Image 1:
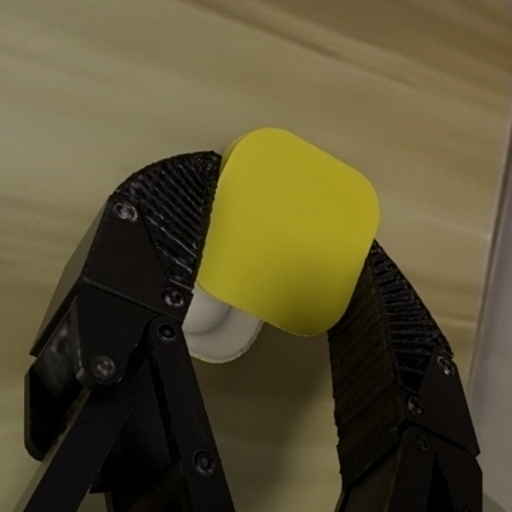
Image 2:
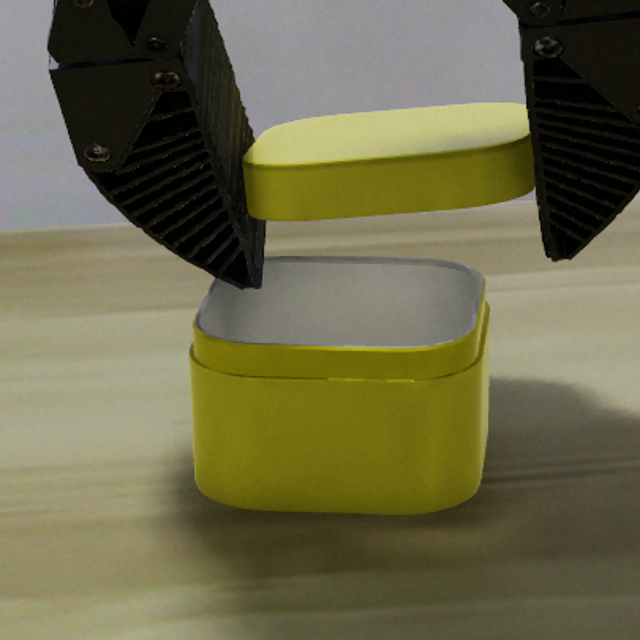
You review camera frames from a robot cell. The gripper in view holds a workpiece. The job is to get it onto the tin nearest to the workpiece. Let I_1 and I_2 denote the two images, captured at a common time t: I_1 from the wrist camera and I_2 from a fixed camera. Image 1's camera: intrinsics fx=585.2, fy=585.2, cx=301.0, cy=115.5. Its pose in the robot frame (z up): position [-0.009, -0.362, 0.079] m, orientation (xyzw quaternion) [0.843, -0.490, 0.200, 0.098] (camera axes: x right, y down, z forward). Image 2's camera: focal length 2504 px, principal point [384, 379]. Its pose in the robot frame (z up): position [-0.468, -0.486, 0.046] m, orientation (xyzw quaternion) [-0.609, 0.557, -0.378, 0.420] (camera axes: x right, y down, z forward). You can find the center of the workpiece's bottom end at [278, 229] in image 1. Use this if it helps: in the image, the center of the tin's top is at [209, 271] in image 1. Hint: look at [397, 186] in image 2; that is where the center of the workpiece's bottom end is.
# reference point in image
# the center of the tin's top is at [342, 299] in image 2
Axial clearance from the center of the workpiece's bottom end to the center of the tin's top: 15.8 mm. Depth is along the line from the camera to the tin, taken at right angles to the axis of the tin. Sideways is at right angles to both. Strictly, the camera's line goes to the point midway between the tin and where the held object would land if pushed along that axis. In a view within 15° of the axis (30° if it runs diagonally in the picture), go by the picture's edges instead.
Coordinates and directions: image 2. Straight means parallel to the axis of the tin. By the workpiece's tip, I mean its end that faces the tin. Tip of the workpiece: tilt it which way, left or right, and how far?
5° to the left
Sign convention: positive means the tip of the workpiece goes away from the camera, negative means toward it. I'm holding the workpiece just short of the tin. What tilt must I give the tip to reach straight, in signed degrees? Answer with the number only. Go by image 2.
6
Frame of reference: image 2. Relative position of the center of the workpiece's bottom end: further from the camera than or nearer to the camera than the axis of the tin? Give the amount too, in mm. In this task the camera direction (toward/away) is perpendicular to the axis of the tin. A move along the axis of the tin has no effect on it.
Further, 21.1 mm
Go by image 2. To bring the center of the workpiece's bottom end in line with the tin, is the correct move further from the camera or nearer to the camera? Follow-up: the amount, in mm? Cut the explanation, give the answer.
Nearer, 21.1 mm
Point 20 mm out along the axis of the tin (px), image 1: [229, 285]
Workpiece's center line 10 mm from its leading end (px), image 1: [290, 229]
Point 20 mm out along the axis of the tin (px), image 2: [340, 198]
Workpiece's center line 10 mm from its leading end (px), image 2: [392, 136]
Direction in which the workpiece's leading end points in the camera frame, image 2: [0.10, 0.96, 0.26]
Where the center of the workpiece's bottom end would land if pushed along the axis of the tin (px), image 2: [397, 263]
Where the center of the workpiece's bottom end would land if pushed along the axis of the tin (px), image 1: [260, 222]
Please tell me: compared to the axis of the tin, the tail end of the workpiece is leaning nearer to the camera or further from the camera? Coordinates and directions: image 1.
Nearer
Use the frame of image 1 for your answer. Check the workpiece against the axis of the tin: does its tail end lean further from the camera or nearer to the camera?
Nearer
